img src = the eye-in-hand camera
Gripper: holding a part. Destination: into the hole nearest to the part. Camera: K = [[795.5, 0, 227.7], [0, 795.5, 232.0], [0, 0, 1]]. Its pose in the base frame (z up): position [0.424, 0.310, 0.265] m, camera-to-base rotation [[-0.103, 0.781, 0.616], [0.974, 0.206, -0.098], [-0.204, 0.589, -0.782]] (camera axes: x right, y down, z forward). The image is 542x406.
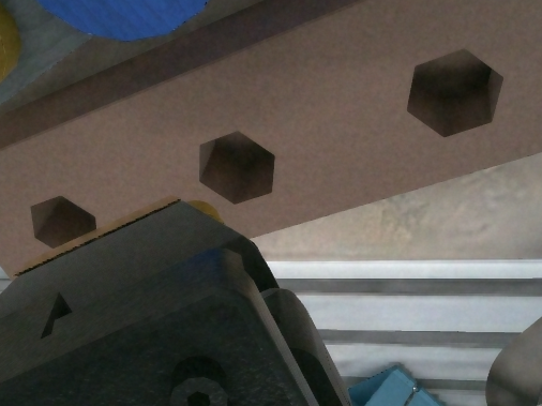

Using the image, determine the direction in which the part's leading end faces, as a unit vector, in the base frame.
[0.21, -0.17, -0.96]

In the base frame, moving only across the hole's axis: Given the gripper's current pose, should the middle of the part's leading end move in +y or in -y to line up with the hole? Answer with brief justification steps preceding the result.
Move right ≈ 5.8 mm, along [0.21, 0.98, 0.00]
Move away from the camera ≈ 2.0 mm, along [0.98, -0.21, 0.00]
y: 5.8 × 0.98 + 2.0 × -0.21 = 5.3 mm
Final answer: +y

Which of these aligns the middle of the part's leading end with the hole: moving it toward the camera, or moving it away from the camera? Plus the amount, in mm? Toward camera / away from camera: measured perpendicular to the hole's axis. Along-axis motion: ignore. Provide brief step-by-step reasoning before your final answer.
Leading end at [196, 220], hole at [236, 168]
Gap along the axis ≈ 36.4 mm
Pushed straight in, it lands at [221, 157]
Its miss has a component of 4.9 px toward the camera
Scale that way ≈ 2.48 px/mm
Offset = 4.9 / 2.48 = 2.0 mm
Final answer: Away, 2.0 mm

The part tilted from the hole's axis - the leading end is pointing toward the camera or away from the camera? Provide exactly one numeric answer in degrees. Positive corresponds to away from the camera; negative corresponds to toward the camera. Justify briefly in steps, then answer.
If it were straight, the part would be seen about 39° from end-on
It's seen about 25° from end-on
Its tail end leans 39 - 25 = 14° toward the camera, so its leading end points away from the camera
Final answer: 14

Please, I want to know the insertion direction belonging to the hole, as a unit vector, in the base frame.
[0.00, 0.00, -1.00]

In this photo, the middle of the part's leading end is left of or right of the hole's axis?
Left

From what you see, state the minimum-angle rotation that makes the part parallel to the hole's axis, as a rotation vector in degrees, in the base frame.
[10, 12, 0]

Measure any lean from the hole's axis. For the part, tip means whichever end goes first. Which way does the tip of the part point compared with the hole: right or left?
Left

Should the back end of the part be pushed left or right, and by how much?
Left, 7°
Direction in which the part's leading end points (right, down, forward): [0.01, -0.43, 0.90]
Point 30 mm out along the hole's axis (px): [217, 220]
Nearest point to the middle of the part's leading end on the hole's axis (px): [212, 232]
